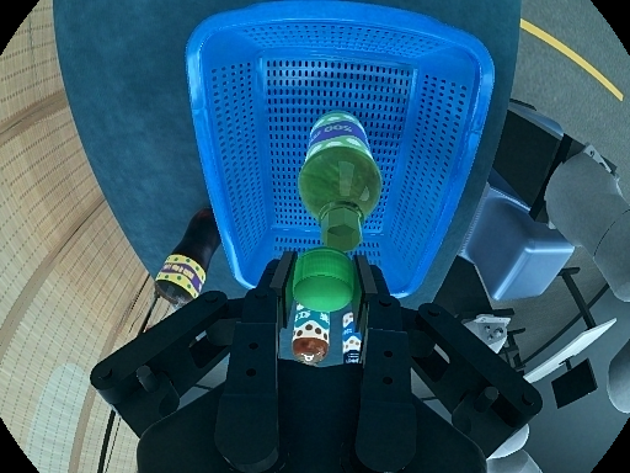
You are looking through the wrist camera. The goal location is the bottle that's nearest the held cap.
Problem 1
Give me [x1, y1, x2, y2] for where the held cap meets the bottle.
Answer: [260, 200, 390, 330]
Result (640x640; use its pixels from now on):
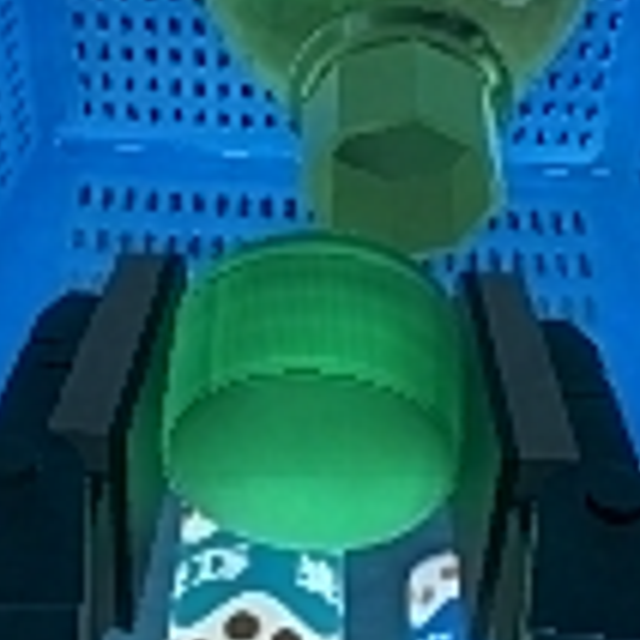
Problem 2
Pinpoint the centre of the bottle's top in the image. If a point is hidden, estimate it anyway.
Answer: [402, 192]
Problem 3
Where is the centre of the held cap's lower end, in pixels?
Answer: [318, 337]
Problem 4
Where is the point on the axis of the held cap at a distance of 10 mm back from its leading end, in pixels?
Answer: [313, 407]
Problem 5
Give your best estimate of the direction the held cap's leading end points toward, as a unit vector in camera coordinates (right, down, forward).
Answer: [0.07, -0.62, 0.78]
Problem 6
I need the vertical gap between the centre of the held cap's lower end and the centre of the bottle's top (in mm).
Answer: 24.0
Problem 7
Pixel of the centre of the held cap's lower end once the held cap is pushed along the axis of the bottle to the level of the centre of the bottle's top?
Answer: [325, 187]
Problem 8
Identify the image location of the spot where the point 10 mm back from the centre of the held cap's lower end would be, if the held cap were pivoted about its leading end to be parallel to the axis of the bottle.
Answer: [314, 411]
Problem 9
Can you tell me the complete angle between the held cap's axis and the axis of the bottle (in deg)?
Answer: 4
